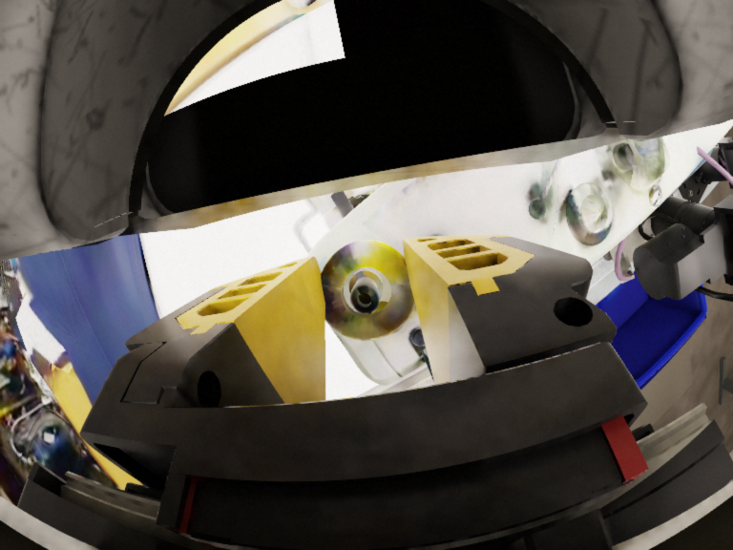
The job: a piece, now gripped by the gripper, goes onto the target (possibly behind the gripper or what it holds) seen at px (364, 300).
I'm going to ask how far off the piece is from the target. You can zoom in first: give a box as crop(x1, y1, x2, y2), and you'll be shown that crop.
crop(280, 220, 430, 370)
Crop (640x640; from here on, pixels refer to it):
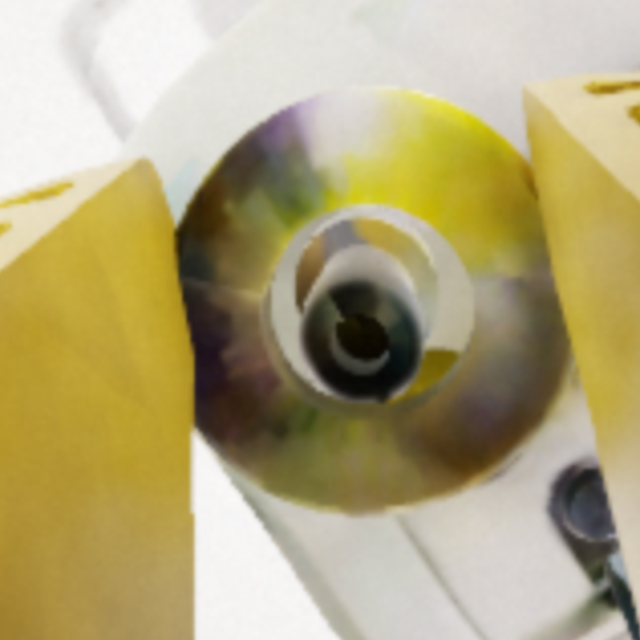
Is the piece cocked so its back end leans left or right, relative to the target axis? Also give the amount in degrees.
left, 1°
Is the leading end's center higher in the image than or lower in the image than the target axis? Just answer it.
higher
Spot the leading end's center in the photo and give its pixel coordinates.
[367, 300]
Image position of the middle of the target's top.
[361, 344]
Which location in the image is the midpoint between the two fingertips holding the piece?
[349, 187]
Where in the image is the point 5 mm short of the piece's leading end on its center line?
[363, 313]
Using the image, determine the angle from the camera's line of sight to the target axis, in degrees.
12°
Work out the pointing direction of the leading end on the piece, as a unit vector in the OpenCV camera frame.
[0.05, -0.16, 0.99]
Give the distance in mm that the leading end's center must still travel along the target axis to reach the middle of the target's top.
Hard to tell from nearly end-on: roughly 0 to 8 mm. A look from the side would settle it.
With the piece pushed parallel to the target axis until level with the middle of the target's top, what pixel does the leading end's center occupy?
[367, 296]
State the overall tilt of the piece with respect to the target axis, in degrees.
2°
